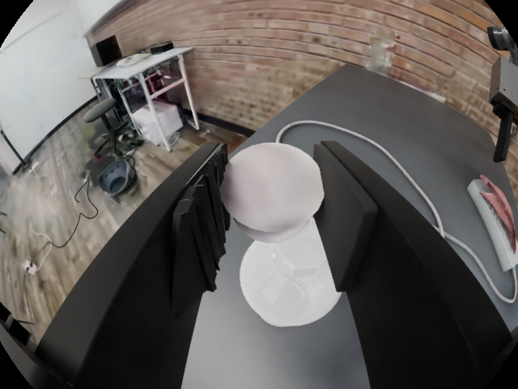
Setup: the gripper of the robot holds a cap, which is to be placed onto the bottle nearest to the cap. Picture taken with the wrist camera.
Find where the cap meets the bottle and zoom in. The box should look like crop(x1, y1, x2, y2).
crop(170, 120, 370, 320)
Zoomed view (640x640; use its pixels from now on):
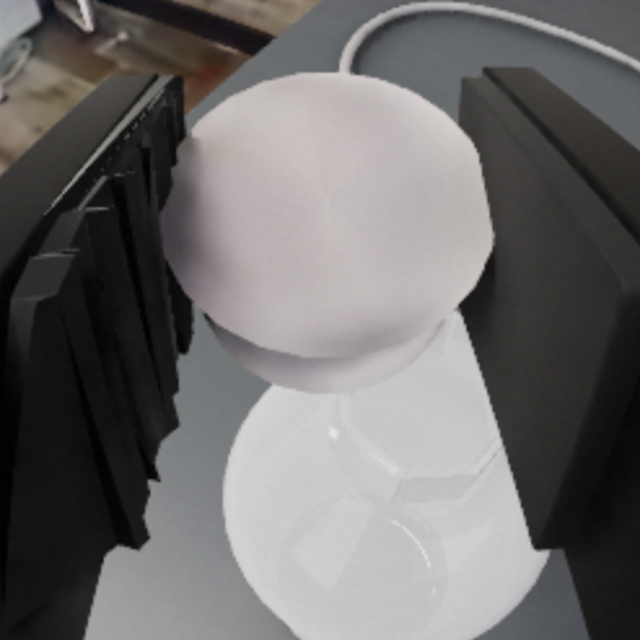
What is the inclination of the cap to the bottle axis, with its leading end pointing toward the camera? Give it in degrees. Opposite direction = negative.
-7
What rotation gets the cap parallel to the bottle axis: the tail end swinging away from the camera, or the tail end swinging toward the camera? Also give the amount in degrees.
Away, 7°
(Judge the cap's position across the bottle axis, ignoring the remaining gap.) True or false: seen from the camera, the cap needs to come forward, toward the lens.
True
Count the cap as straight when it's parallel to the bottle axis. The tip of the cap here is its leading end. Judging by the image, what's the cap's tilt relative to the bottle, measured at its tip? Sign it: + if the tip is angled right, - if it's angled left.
-2°
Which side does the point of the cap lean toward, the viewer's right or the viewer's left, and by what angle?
The viewer's left, 2°
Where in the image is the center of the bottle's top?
[430, 389]
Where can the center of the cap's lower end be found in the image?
[325, 270]
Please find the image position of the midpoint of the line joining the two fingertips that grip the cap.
[323, 180]
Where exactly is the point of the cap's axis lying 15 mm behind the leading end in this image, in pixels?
[327, 203]
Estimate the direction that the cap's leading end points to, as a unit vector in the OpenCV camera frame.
[0.05, 0.50, 0.87]
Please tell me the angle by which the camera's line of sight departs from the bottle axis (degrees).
25°
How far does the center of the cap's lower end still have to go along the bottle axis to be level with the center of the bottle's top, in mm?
15.0 mm
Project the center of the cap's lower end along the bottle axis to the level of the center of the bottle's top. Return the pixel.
[326, 330]
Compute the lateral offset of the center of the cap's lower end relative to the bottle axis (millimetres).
16.9 mm
